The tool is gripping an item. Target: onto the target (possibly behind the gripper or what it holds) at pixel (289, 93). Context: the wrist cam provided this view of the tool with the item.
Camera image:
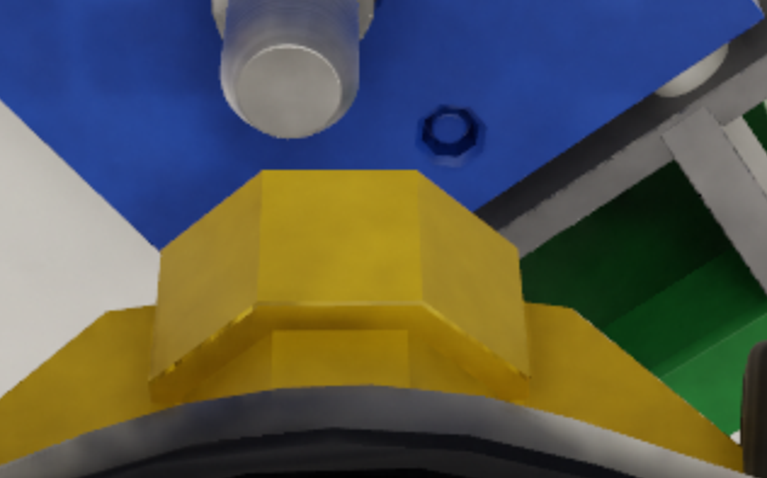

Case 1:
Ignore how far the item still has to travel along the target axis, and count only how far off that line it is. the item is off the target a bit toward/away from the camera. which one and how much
away, 2 mm
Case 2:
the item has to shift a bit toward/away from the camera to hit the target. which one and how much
toward, 2 mm
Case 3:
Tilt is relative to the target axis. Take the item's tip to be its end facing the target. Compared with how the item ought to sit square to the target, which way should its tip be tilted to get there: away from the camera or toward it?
Away from the camera
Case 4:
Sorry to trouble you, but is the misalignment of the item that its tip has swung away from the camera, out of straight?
No
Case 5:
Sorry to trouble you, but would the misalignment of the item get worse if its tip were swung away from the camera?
No
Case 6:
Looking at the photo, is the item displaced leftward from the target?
No
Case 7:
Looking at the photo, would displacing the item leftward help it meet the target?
Yes
